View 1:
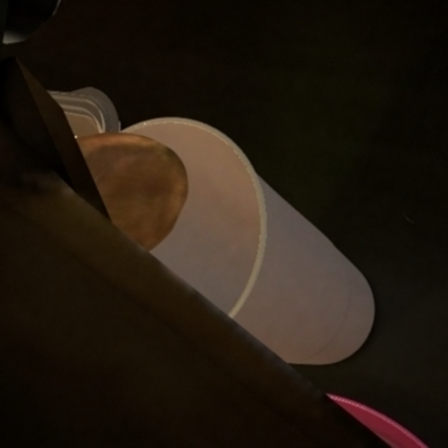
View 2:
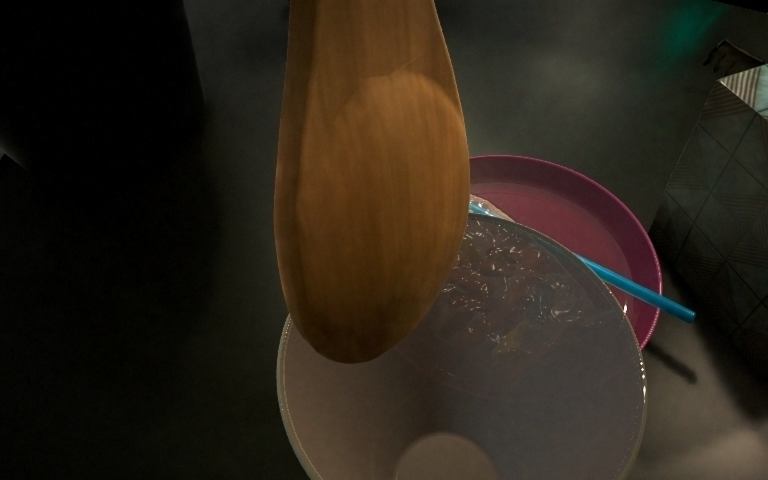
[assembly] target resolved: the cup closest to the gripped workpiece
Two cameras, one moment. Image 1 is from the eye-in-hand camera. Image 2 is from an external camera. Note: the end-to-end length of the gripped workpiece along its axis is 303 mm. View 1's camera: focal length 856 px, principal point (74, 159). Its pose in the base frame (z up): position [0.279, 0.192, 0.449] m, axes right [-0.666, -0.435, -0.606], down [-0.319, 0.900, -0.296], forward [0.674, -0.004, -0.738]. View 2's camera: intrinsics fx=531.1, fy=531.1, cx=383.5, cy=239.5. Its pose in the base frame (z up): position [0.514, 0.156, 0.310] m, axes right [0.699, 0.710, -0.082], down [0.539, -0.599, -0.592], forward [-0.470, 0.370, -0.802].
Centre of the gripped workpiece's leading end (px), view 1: (174, 210)
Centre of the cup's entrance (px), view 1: (148, 233)
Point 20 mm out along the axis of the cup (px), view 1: (120, 221)
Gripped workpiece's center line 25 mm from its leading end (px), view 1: (142, 206)
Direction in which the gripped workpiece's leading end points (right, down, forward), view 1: [0.55, 0.11, 0.83]
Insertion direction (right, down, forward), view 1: [0.61, 0.30, 0.74]
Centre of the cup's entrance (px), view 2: (453, 350)
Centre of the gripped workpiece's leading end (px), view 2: (387, 341)
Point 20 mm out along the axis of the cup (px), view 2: (455, 315)
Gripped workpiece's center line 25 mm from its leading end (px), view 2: (378, 274)
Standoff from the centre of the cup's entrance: 8.0 mm
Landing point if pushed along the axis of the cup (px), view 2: (390, 354)
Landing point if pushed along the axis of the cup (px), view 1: (185, 216)
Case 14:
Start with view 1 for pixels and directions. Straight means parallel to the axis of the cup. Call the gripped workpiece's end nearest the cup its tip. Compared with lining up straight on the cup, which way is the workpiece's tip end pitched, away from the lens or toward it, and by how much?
Away from the lens, 9°
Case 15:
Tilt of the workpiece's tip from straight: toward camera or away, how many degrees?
Away, 9°
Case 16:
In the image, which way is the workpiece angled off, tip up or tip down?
Tip up
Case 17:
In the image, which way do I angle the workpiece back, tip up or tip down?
Tip down
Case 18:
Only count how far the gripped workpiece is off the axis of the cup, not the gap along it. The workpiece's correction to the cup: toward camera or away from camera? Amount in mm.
Away from camera, 12.3 mm.
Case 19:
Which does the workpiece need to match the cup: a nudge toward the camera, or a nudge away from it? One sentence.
It needs a nudge away from the camera.
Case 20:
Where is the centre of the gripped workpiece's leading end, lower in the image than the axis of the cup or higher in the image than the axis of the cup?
Higher
